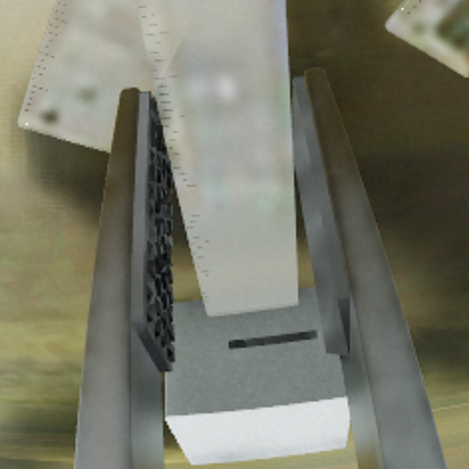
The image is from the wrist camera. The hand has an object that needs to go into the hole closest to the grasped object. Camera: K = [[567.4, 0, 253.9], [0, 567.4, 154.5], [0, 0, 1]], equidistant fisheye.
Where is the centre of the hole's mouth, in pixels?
(273, 340)

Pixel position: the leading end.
(252, 310)

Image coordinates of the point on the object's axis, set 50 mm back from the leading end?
(236, 193)

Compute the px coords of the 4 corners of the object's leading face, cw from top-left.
(208, 312), (295, 303), (296, 307), (209, 317)

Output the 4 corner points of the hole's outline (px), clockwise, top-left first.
(228, 340), (316, 330), (318, 338), (228, 349)

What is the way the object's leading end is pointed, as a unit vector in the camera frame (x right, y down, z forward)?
[0.08, 0.76, 0.65]

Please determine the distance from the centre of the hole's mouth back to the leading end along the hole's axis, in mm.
19.1 mm

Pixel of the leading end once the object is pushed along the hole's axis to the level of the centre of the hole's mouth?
(257, 342)

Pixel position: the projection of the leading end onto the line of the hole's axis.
(269, 308)

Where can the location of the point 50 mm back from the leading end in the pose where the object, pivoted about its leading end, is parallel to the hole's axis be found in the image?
(234, 193)
